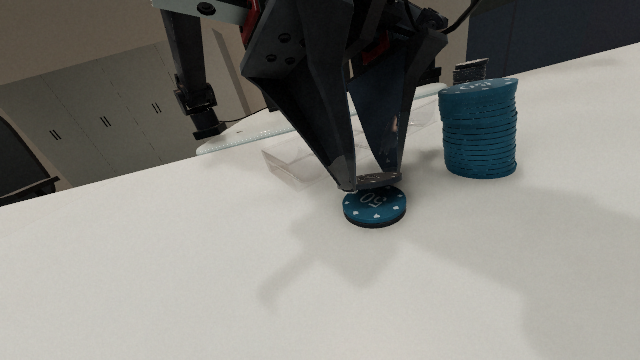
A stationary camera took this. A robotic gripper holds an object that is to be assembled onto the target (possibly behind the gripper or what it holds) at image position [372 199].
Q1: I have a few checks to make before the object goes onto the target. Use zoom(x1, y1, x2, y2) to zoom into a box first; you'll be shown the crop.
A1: zoom(330, 150, 440, 260)
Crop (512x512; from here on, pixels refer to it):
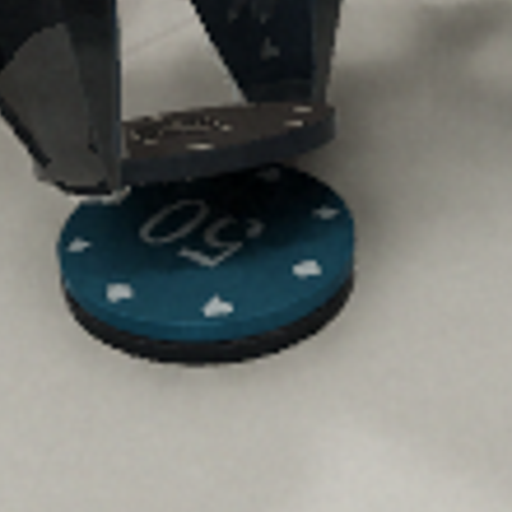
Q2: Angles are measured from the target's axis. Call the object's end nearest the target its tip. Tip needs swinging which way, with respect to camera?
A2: Away from the camera.
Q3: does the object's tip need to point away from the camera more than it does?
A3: yes
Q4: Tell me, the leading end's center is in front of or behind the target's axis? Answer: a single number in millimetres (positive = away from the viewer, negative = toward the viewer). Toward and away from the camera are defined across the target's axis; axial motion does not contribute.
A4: 1
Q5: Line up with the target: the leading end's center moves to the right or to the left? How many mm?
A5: right, 1 mm
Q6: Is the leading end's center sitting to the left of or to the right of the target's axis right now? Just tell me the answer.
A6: left
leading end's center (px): [180, 151]
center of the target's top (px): [198, 229]
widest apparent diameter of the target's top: 296 px
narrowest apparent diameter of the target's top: 167 px
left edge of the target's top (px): [55, 244]
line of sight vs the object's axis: 81 degrees
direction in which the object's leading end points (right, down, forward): [0.18, 0.98, 0.11]
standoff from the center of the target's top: 11 mm
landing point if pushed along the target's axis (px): [190, 224]
